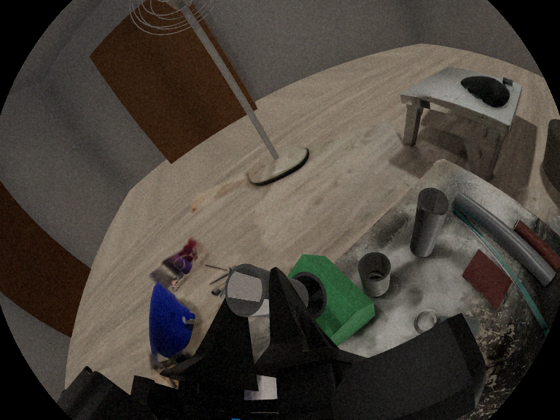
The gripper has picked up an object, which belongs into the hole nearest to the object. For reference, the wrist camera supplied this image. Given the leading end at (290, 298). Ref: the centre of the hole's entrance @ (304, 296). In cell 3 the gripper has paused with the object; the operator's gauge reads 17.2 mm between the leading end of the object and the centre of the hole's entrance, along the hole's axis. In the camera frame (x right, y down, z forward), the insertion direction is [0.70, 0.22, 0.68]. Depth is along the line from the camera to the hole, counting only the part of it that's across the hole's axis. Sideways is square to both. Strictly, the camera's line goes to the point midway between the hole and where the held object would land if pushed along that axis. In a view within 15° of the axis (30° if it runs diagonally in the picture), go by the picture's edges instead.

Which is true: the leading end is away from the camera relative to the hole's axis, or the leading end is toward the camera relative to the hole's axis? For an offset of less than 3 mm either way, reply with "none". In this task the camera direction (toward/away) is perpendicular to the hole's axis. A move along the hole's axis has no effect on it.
none

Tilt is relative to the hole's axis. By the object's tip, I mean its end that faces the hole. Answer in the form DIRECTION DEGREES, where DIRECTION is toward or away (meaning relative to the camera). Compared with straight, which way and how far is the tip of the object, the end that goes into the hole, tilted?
away 13

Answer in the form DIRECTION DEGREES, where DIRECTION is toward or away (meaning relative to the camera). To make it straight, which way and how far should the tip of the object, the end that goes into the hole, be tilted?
toward 13

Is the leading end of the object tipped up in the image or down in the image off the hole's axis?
Down

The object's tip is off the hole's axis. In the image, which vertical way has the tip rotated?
Down
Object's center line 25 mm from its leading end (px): (273, 295)
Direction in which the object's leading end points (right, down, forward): [0.54, 0.43, 0.73]
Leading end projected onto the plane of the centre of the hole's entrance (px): (303, 296)
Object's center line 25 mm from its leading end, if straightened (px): (268, 300)
